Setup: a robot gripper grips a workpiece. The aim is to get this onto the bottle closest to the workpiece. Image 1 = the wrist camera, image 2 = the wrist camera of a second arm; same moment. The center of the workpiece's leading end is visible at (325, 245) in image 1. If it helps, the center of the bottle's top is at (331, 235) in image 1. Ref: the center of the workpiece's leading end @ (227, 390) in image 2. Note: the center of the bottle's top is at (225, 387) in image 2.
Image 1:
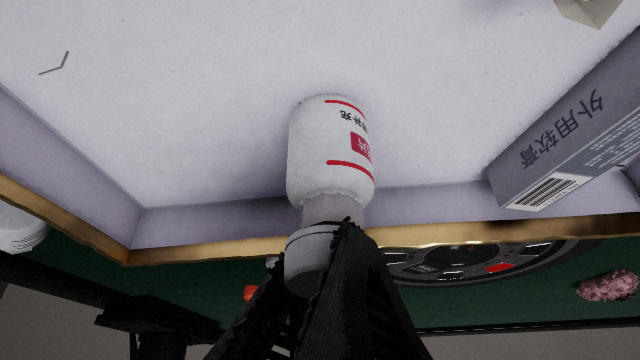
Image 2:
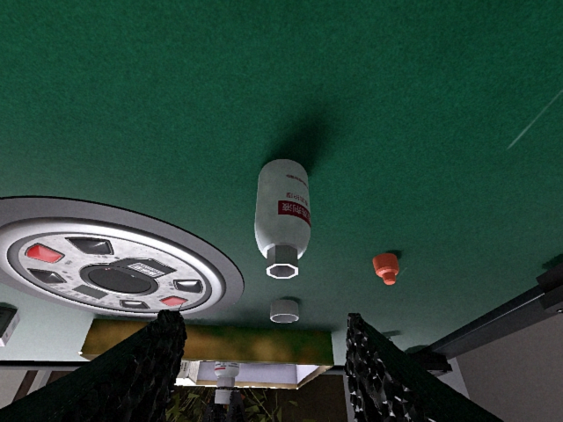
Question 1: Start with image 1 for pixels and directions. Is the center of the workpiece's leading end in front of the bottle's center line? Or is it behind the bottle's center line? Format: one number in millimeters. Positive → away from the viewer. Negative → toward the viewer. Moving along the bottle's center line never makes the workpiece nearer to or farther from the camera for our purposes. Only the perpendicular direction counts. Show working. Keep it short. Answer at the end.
Image 1: leading end at (325, 245), bottle at (331, 235)
Image 2: leading end at (227, 390), bottle at (225, 387)
Let g be the gap along the axis, d the offset away from image 1's camera, and s the offset to the right in image 1
s ≈ -2.6 mm
In image 1 it looks 3.6 mm out along the axis: 0.91 g + 0.41 d = 3.6
In image 2 it looks 3.0 mm out along the axis: 0.99 g - 0.11 d - 0.01 s = 3.0
Solving: g = 3.2 mm, d = 1.7 mm
So: 1.7

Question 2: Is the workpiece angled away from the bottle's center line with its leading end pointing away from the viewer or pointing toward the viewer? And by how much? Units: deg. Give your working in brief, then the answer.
If it were straight, the workpiece would be seen about 67° from end-on
It's seen about 62° from end-on
Its back end leans 67 - 62 = 5° toward the viewer, so its leading end points away from the viewer
So: away, 5 degrees

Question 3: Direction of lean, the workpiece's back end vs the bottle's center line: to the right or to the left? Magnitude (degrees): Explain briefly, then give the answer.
Leading end at (325, 245)
10 mm back along its center line: (326, 271)
If it were straight, that would be at (325, 272)
The difference has a component of 0.4 px to the right
At about 2.84 px/mm, that's 0.4 / 2.84 = 0.1 mm
Its back end leans asin(0.1 / 10) = 1° that way, so its leading end points to the left
So: right, 1 degree

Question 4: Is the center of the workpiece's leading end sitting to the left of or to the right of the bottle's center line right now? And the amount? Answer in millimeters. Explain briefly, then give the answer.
Leading end at (325, 245), bottle at (331, 235)
Gap along the axis ≈ 3.2 mm
Pushed straight on, it lands at (325, 237)
Its miss has a component of 7.0 px to the left
Scale that way ≈ 2.67 px/mm
Offset = 7.0 / 2.67 = 2.6 mm
So: left, 2.6 mm
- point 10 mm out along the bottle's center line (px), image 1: (332, 261)
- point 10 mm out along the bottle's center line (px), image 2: (224, 396)
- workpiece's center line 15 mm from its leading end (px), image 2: (225, 403)
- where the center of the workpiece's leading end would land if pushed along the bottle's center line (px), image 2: (227, 387)
